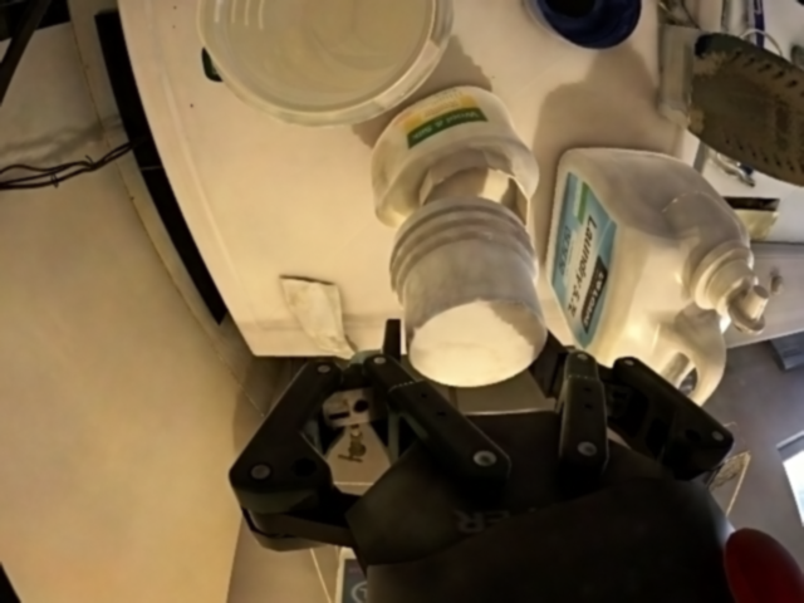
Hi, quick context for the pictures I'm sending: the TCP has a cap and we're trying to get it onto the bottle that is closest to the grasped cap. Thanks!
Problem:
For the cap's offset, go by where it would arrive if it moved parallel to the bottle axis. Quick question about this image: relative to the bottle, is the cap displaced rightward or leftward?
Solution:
It's displaced leftward.

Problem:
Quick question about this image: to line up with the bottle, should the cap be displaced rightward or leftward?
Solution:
It should be displaced rightward.

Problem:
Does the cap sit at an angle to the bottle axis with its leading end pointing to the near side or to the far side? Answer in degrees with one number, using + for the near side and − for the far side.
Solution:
0

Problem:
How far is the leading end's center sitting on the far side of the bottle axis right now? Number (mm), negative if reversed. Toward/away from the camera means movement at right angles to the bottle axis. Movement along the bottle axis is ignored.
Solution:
5

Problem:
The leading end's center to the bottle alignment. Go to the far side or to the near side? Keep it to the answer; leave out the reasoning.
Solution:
near side
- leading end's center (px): [461, 255]
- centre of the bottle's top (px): [476, 217]
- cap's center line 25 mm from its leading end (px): [467, 287]
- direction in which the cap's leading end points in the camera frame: [0.01, -0.70, 0.72]
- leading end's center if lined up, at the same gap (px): [483, 242]
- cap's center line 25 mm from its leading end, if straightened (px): [467, 287]
